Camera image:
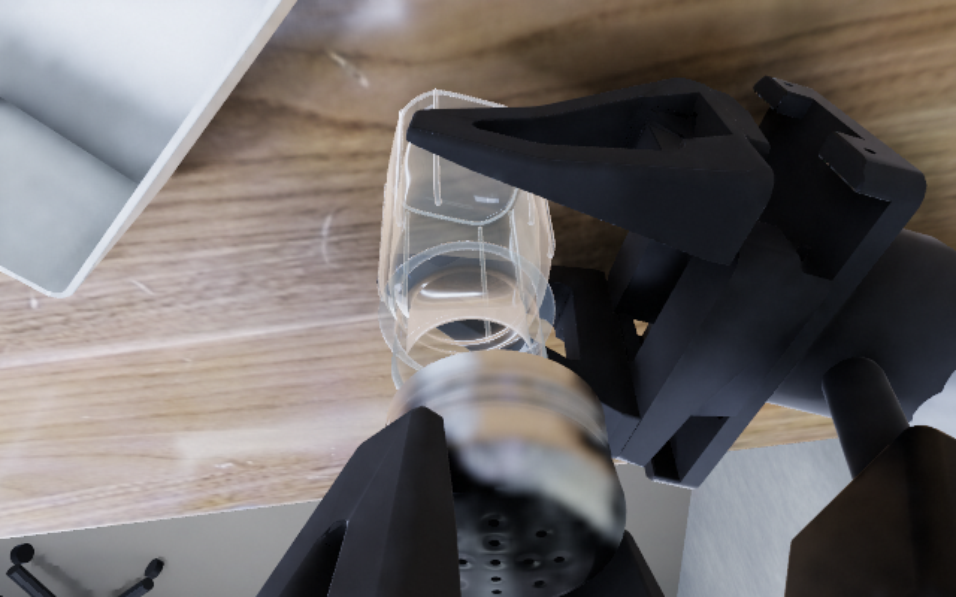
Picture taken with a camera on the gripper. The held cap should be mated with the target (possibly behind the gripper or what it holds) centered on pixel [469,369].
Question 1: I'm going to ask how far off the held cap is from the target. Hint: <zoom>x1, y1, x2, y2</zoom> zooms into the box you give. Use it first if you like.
<zoom>240, 47, 790, 597</zoom>
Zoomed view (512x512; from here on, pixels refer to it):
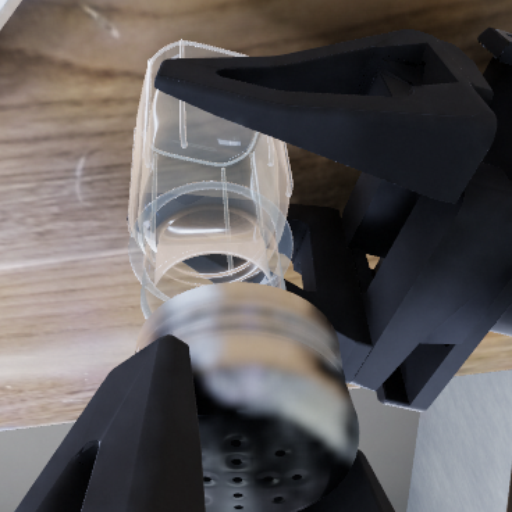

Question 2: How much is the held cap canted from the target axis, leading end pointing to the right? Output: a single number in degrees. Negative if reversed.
4

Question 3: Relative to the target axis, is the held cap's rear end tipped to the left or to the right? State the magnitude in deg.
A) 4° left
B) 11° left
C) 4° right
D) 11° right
A

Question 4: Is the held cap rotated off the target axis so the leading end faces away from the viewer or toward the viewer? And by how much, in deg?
away, 1°

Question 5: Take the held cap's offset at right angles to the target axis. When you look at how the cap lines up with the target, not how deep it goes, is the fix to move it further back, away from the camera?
Yes

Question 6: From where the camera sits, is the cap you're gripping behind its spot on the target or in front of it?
In front
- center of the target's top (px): (213, 300)
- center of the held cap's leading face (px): (237, 356)
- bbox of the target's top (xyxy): [140, 244, 285, 349]
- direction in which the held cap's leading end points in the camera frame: [0.02, -0.60, 0.80]
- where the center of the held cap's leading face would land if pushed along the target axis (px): (229, 268)
